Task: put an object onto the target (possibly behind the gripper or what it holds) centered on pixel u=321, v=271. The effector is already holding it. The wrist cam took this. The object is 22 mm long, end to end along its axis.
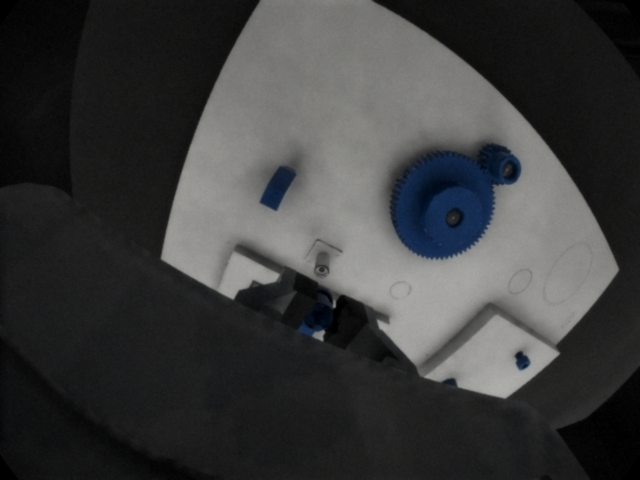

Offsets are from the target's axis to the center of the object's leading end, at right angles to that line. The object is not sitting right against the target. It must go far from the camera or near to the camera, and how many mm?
Far from the camera, by 5.0 mm.
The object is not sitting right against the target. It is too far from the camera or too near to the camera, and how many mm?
Too near to the camera, by 5.0 mm.
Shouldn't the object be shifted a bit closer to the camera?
No
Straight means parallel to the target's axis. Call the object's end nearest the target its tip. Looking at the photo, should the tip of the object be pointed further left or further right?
It should be pointed further right.
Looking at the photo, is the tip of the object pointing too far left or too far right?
It's pointing too far left.
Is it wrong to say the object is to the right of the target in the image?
Yes
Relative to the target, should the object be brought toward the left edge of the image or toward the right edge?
It should be brought toward the right edge.
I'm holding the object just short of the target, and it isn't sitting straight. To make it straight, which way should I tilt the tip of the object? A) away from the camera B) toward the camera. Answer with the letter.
B
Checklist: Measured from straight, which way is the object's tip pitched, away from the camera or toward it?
The tip is pitched 12° away from the camera.
